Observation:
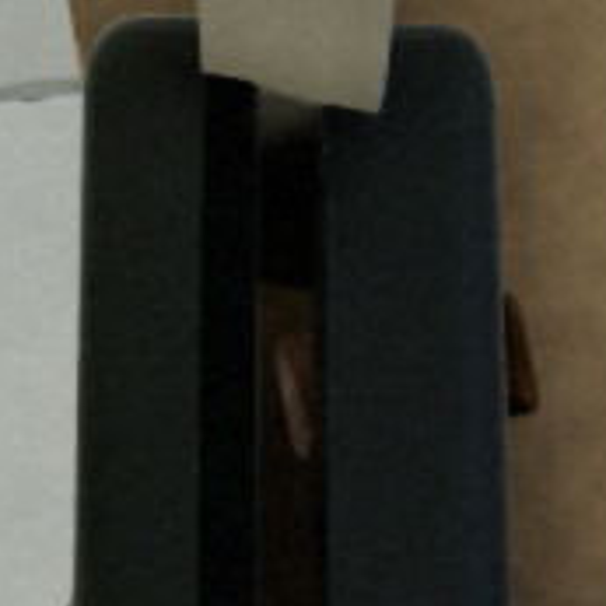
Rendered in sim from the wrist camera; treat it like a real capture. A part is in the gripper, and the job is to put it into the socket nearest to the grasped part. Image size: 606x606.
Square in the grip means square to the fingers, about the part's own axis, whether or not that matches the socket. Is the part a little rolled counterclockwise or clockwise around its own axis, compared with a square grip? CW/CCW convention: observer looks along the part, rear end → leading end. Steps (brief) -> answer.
Across its leading end, its midline runs from (225, 261) to (352, 287)
Square in the fingers, that would run from (223, 274) to (353, 274)
So it's rolled about 12° clockwise
So: clockwise
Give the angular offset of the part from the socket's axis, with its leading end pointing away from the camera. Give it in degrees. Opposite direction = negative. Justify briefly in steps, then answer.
If it were straight, the part would be seen about 21° from end-on
It's seen about 20° from end-on
Its rear end leans 21 - 20 = 1° closer to the camera, so its leading end points farther from the camera
So: 1
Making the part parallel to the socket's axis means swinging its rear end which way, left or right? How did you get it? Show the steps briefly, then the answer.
Leading end at (288, 274)
20 mm back along its center line: (293, 89)
If it were straight, that would be at (231, 88)
The difference has a component of 60.0 px right
At about 27.51 px/mm, that's 60.0 / 27.51 = 2.2 mm
Its rear end leans asin(2.2 / 20) = 6° that way, so its leading end points left
So: left
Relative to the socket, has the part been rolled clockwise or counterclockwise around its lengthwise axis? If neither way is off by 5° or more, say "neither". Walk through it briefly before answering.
Across its leading end, its midline runs from (225, 261) to (352, 287)
Matched to the socket, that would run from (224, 284) to (352, 263)
So it's rolled about 22° clockwise
So: clockwise
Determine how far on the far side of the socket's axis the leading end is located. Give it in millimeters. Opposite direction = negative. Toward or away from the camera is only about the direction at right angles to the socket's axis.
4.2
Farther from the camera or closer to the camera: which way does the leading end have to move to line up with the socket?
closer
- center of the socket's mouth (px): (405, 375)
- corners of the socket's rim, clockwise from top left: (272, 339), (516, 290), (542, 411), (294, 460)
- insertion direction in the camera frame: [0.15, 0.32, 0.94]
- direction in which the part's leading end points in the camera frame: [0.03, 0.32, 0.95]
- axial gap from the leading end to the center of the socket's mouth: 4.8 mm
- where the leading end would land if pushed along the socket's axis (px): (299, 310)
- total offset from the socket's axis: 5.6 mm
